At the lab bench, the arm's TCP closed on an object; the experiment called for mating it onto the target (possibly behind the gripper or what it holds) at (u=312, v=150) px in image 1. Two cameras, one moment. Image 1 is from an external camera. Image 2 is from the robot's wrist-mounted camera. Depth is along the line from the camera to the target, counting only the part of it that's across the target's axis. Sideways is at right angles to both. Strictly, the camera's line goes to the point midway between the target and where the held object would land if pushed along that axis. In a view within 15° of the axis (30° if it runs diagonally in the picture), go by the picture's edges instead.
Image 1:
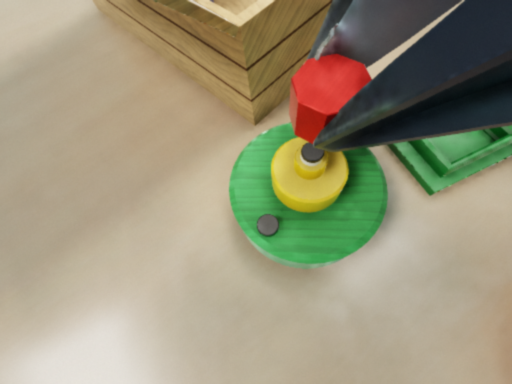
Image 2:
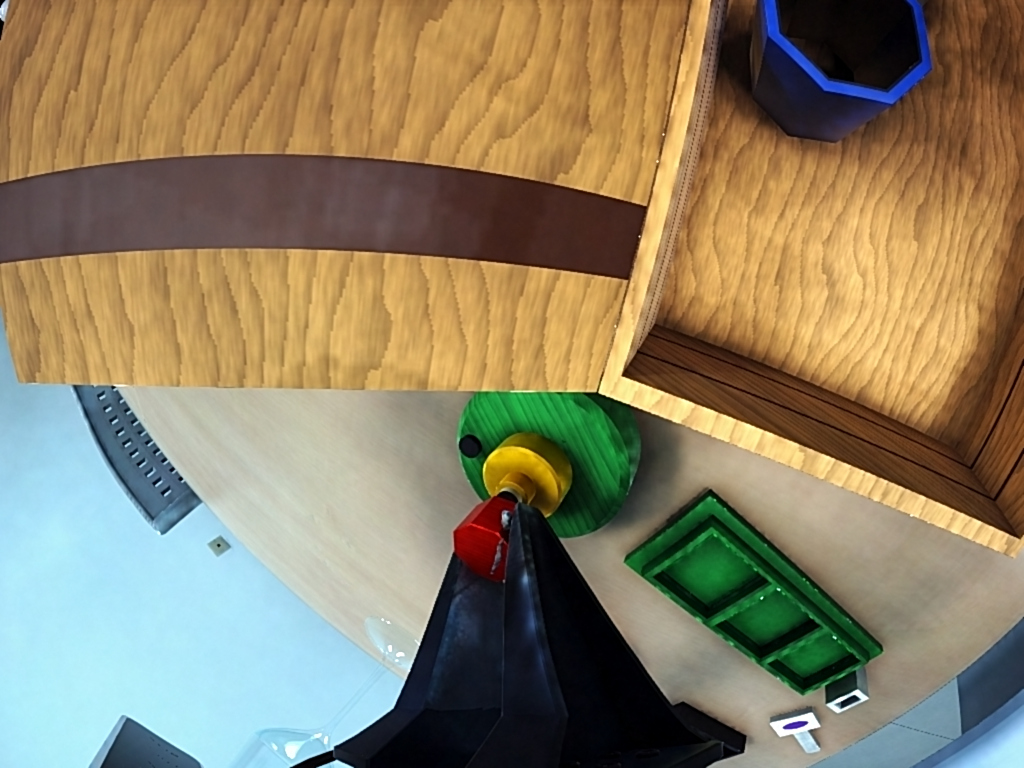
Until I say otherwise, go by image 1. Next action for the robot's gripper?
Move the object 5.5 mm toward the viewer. Then guide it straight on.
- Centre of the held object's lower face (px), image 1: (322, 119)
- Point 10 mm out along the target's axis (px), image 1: (316, 133)
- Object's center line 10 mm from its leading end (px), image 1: (328, 95)
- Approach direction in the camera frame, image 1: [0.09, 0.39, 0.92]
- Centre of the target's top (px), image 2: (505, 503)
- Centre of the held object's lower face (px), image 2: (507, 524)
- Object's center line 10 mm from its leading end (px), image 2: (491, 544)
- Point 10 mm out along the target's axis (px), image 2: (491, 521)
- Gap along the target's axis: 10.3 mm
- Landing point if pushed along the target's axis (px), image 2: (521, 506)
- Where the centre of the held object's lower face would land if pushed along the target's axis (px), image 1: (318, 138)
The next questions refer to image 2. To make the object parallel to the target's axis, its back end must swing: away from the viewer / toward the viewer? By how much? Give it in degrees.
Toward, 1 degree
